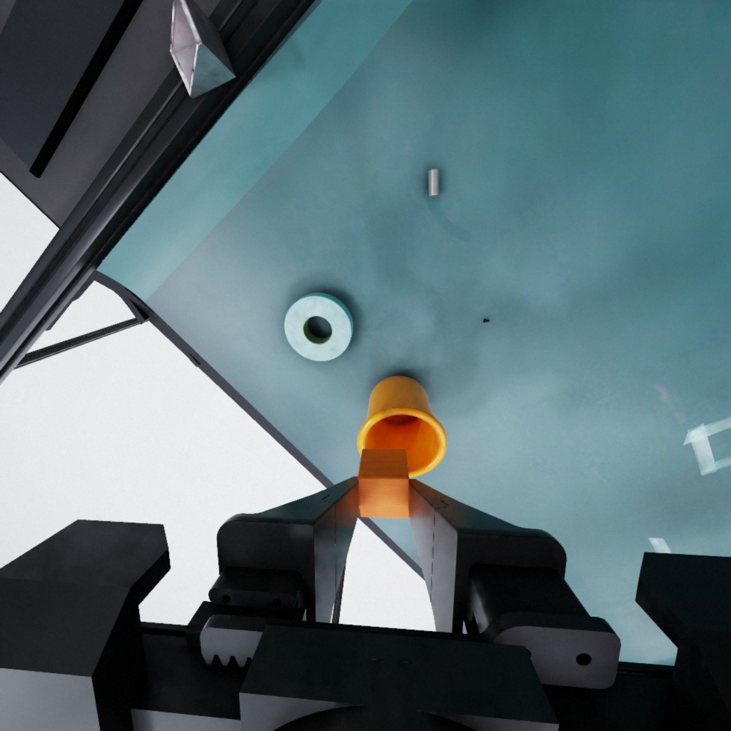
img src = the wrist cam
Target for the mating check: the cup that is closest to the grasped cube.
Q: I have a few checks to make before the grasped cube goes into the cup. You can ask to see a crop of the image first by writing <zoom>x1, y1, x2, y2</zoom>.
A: <zoom>290, 360, 480, 550</zoom>
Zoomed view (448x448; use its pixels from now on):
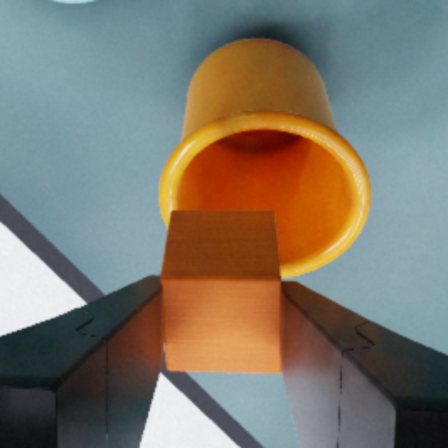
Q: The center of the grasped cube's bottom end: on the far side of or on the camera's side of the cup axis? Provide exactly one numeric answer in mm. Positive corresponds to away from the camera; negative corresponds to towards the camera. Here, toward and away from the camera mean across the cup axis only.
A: -4.9
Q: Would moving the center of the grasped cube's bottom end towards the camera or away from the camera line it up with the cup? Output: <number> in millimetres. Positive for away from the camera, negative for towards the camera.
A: 4.9
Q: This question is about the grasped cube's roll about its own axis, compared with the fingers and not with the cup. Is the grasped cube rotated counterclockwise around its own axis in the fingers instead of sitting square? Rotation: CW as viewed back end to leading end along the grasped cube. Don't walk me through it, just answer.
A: Yes
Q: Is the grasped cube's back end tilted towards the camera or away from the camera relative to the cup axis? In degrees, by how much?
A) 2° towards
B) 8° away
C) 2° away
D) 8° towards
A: D
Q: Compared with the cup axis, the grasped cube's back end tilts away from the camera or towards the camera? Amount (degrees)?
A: Towards, 8°
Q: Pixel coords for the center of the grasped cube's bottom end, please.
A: (224, 252)
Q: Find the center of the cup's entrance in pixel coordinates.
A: (263, 204)
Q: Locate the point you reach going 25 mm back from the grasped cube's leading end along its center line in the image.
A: (221, 327)
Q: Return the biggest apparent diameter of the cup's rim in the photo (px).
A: 181 px
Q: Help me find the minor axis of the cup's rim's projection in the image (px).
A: 141 px
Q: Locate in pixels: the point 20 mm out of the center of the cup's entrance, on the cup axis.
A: (267, 258)
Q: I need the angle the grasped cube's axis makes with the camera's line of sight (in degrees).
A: 37°
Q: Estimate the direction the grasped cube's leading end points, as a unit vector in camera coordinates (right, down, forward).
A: [0.09, -0.30, 0.95]
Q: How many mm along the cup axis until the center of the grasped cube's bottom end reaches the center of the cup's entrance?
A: 22.8 mm
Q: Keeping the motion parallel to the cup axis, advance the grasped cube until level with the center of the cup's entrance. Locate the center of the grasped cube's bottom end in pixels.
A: (224, 191)
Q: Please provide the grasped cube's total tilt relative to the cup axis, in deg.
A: 8°
